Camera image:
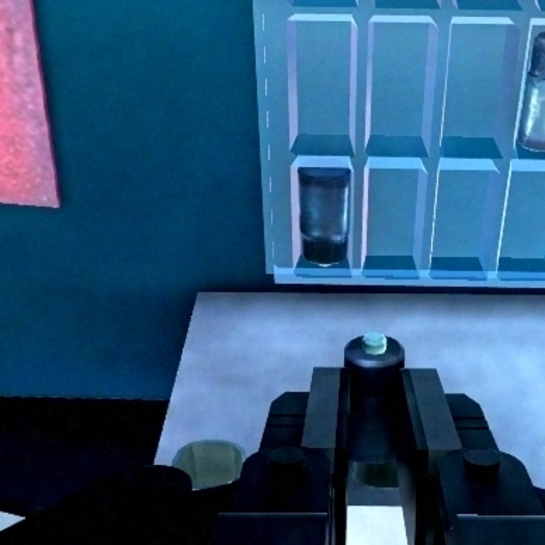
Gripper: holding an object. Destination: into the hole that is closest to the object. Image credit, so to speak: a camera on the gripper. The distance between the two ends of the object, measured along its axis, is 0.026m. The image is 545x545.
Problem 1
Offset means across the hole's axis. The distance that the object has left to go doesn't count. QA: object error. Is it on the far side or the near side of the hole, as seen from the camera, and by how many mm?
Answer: Near side, 1.7 mm
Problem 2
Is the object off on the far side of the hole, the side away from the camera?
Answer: No
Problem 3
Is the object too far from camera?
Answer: No
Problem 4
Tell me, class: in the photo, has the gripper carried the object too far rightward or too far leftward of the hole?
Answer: It has carried it too far leftward.
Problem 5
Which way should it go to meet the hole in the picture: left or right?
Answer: Right
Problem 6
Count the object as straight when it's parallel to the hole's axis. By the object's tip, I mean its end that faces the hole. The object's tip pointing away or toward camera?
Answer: toward
